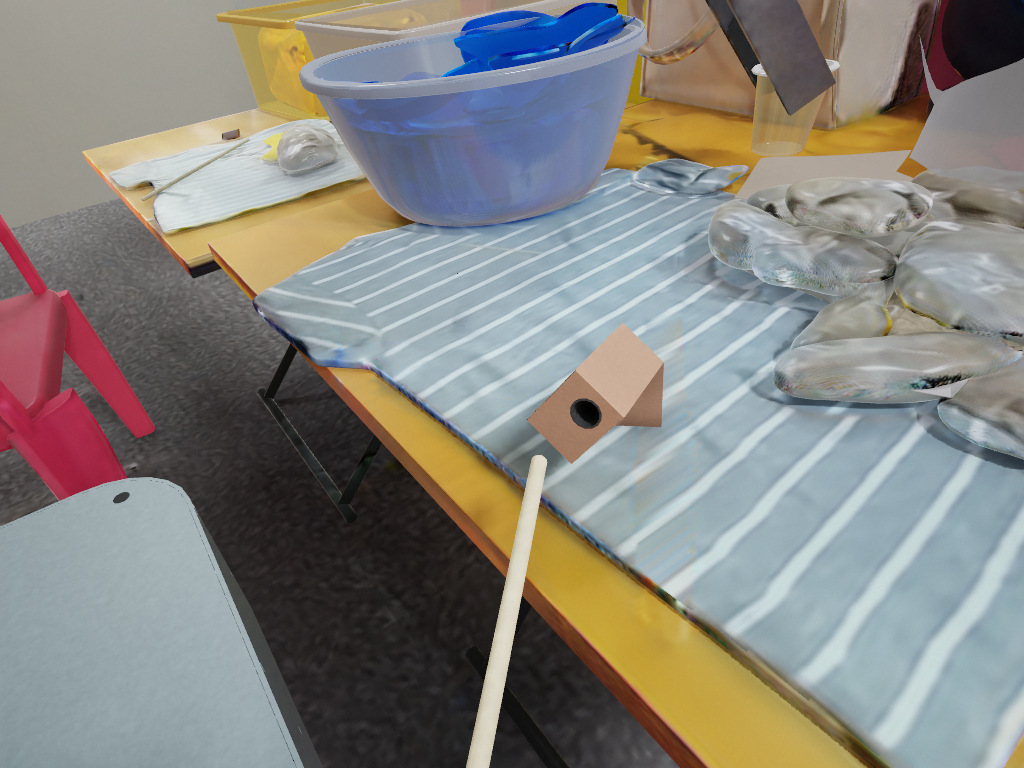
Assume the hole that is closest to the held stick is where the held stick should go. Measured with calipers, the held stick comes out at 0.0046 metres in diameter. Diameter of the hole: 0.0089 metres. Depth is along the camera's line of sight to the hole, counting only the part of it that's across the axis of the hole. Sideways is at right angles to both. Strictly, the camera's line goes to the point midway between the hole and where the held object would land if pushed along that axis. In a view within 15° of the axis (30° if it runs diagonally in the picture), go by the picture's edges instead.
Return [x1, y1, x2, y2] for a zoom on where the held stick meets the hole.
[440, 340, 620, 520]
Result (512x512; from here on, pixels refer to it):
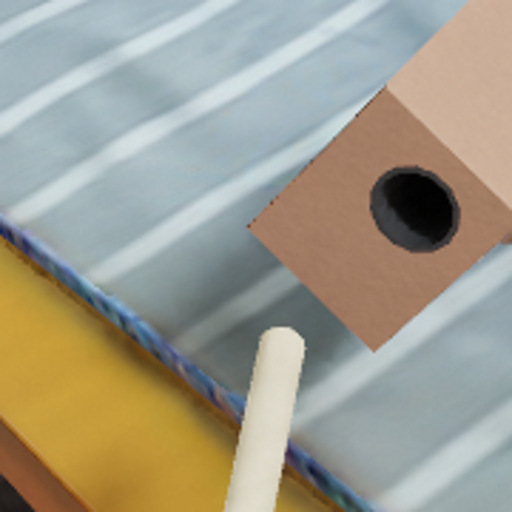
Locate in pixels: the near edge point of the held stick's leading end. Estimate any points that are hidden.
(295, 324)
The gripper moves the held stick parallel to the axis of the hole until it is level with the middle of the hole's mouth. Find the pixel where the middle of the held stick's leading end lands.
(353, 254)
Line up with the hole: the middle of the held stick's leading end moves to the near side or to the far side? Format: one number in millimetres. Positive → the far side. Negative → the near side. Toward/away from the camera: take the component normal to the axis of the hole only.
-9.7
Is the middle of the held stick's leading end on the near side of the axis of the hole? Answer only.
No
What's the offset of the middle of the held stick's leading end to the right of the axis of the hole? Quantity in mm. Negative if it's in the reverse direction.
-1.9
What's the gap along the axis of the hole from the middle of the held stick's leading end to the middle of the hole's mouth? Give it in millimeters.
18.8 mm
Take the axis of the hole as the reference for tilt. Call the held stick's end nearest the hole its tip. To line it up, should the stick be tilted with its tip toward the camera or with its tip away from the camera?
Tilt it 10° with its tip away from the camera.
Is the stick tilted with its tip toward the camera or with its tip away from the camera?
It's tilted 10° with its tip toward the camera.
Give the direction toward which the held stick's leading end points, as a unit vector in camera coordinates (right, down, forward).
[0.19, -0.70, 0.69]
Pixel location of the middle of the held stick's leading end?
(284, 335)
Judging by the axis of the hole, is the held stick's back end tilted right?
Yes
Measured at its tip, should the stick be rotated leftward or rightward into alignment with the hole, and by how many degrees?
Rightward, 23°
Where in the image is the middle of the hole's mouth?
(414, 209)
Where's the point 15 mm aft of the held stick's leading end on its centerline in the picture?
(260, 455)
